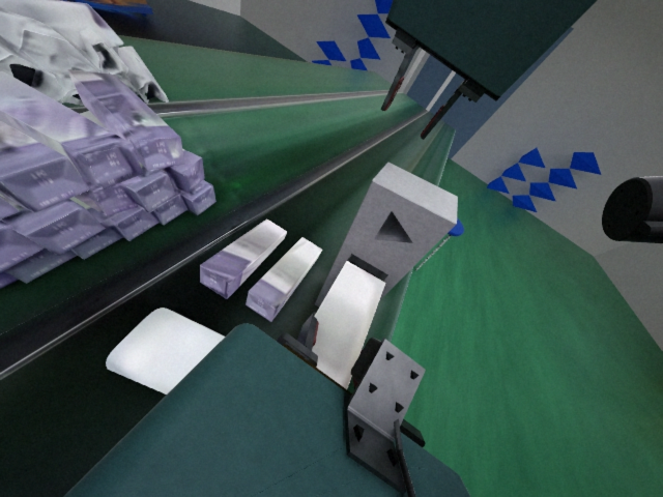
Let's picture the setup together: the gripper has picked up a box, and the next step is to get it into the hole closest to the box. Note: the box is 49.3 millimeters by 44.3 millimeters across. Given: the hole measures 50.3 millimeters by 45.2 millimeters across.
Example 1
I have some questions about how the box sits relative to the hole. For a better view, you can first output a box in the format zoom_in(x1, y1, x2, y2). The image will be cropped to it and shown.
zoom_in(280, 220, 460, 400)
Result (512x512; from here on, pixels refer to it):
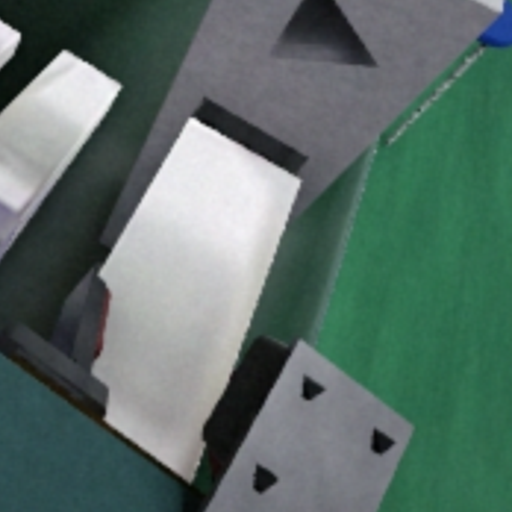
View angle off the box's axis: 54.7°
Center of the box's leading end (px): (226, 175)
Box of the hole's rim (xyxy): [171, 95, 309, 209]
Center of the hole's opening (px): (234, 155)
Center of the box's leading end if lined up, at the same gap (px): (223, 178)
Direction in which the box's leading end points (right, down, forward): [0.45, -0.63, 0.63]

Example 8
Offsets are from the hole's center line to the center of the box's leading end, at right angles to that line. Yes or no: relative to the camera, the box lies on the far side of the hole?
No
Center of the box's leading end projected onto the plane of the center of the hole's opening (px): (238, 151)
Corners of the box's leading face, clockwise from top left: (190, 117), (301, 180), (258, 226), (162, 170)
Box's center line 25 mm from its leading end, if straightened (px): (204, 219)

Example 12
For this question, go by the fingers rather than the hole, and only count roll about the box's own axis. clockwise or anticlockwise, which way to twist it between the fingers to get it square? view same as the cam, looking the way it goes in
clockwise

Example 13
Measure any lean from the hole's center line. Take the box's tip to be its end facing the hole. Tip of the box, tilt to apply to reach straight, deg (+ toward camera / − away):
-3.5°

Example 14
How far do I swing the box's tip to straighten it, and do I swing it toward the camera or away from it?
3.5°, away from the camera
